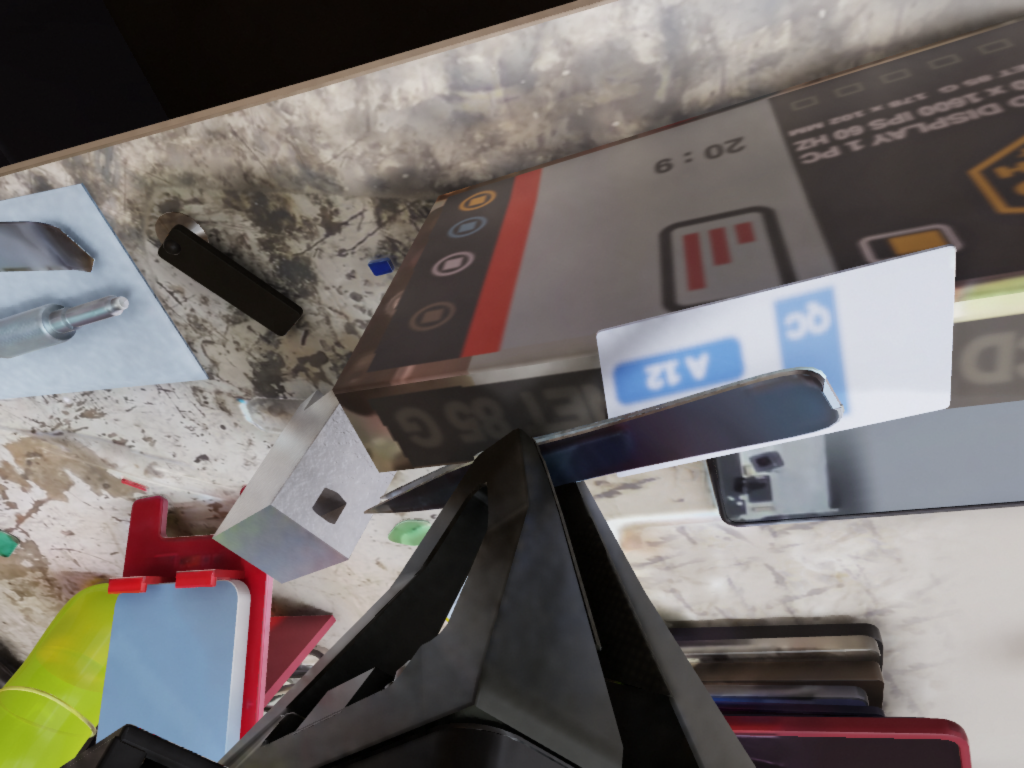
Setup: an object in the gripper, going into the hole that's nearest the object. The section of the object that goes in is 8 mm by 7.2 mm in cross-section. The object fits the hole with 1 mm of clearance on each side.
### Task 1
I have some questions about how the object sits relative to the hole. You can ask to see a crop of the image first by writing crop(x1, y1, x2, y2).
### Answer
crop(290, 440, 460, 610)
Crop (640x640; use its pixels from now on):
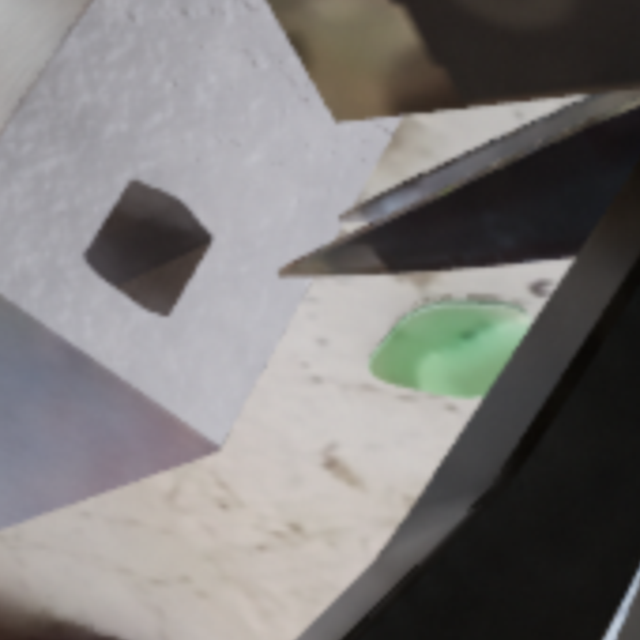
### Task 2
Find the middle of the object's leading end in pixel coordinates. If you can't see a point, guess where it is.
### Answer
(311, 245)
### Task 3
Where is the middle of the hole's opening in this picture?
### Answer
(151, 245)
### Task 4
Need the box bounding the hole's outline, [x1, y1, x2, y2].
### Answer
[87, 180, 210, 315]
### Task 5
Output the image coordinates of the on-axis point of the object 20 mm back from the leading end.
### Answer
(425, 217)
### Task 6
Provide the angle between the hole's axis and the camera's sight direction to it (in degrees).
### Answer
29 deg
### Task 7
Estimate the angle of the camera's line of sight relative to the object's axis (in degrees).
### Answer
25 deg
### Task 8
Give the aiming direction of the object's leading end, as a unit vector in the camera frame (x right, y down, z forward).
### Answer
[-0.59, 0.25, 0.77]
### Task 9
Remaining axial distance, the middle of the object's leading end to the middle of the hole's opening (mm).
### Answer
17.8 mm
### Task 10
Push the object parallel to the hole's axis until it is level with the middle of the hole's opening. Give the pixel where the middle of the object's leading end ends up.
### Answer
(210, 291)
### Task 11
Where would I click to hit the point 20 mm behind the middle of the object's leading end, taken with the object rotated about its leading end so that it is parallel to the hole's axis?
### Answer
(441, 186)
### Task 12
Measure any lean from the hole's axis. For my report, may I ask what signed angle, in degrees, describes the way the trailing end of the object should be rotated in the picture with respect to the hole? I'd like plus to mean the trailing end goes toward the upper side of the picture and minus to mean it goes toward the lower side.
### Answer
+4°
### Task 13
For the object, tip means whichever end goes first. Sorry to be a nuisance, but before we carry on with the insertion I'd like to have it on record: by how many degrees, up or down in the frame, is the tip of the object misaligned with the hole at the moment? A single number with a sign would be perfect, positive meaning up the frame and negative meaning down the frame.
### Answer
+4°
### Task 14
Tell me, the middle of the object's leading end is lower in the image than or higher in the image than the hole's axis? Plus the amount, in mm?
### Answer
Lower, 5.8 mm
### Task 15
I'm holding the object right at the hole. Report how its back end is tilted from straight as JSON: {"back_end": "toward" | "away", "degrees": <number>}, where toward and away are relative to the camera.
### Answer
{"back_end": "toward", "degrees": 7}
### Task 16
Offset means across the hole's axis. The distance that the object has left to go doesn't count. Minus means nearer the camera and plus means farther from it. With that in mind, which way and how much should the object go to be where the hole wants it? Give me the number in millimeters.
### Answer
-3.3 mm
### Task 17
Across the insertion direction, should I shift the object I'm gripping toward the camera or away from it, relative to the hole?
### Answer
I should shift it toward the camera.
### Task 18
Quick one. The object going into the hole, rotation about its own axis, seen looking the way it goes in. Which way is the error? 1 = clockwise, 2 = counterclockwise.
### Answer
1
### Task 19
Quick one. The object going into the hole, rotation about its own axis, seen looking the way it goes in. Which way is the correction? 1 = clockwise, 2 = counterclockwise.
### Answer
2
